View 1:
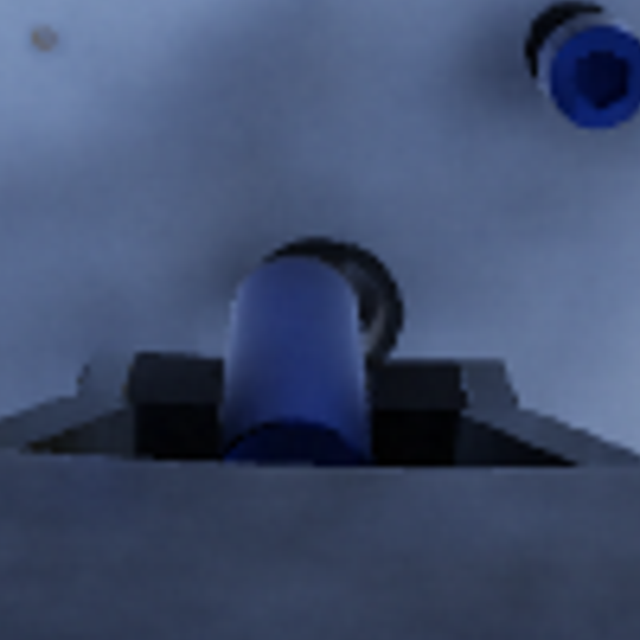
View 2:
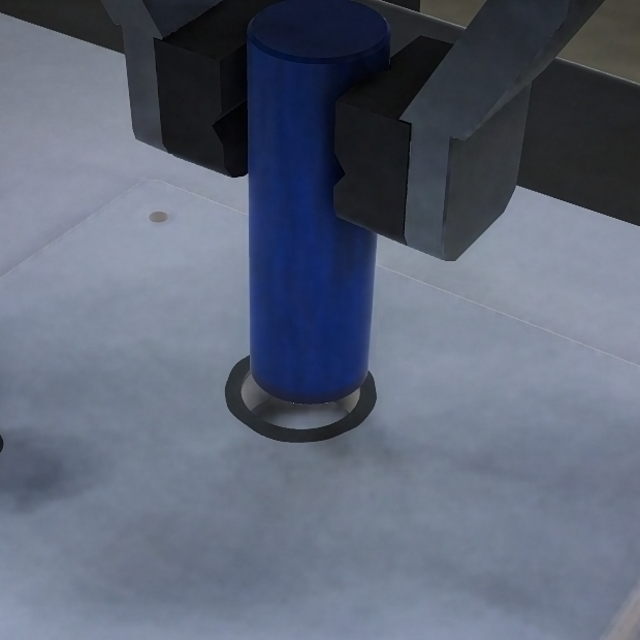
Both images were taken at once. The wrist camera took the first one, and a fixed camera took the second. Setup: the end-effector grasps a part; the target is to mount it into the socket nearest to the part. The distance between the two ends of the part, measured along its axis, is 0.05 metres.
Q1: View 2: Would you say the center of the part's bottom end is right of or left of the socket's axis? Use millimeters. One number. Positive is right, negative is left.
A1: +1.1

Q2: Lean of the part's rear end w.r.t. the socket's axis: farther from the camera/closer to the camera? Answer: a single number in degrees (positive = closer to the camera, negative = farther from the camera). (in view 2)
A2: +1

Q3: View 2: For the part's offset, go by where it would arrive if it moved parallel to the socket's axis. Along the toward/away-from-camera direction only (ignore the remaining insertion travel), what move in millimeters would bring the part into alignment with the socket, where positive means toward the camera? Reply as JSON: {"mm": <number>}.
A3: {"mm": -5.2}

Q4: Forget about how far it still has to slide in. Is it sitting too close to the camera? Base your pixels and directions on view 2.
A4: Yes
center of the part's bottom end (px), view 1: [294, 312]
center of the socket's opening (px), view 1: [322, 315]
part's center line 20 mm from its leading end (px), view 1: [294, 373]
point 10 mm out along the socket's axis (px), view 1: [324, 344]
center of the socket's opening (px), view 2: [300, 389]
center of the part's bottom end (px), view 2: [308, 368]
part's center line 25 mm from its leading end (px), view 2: [313, 214]
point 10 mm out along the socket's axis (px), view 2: [301, 334]
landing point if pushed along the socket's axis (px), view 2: [307, 413]
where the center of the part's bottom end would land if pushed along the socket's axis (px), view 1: [294, 289]

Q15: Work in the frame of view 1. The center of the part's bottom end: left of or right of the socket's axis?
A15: left

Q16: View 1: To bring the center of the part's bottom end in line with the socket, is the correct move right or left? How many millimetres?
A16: 3.6 mm right

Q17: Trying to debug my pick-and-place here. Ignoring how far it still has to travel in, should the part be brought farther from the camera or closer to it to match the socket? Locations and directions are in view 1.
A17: Farther

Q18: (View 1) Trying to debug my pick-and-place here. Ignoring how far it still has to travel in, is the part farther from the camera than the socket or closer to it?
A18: Closer
